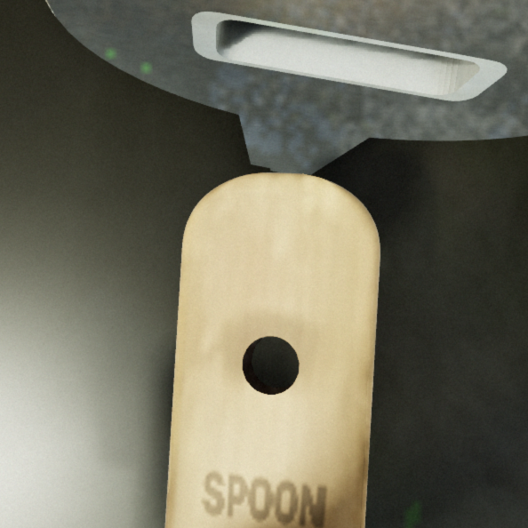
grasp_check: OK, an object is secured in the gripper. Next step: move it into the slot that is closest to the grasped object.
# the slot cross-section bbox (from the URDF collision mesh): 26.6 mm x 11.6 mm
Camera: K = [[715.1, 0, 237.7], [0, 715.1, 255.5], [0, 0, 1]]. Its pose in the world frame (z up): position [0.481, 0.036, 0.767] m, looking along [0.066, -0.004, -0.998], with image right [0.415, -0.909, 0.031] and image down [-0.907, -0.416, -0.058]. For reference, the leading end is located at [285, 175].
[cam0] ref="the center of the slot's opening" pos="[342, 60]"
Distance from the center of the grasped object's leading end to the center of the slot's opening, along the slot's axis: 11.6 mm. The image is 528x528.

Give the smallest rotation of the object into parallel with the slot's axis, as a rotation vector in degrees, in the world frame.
[0, 0, -6]

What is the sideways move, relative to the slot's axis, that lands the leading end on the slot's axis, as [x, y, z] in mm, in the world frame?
[0.9, -3.3, 7.1]

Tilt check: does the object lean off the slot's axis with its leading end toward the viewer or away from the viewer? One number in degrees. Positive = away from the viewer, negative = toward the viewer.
-1

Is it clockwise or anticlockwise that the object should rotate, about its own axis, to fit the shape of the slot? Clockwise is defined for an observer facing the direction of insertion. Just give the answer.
Clockwise

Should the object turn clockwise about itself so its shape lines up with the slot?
Yes

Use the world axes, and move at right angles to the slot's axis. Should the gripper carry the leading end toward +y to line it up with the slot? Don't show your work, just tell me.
No

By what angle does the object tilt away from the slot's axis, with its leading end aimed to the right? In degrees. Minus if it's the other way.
-6

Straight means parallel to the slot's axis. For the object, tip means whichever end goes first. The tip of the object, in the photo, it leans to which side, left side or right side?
left

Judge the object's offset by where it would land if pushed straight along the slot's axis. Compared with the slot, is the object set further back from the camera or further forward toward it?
Further back

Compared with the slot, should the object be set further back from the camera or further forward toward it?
Further forward

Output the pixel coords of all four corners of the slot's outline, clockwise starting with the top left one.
[216, 16], [488, 64], [448, 97], [215, 57]

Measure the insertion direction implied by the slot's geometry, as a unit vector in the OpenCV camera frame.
[0.16, -0.98, 0.06]

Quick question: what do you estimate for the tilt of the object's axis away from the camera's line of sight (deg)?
80

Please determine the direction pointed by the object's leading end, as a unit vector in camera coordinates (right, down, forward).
[0.06, -1.00, 0.05]

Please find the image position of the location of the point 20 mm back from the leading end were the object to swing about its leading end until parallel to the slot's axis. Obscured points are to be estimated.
[256, 352]

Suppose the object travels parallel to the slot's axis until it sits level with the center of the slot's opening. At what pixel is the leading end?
[301, 75]
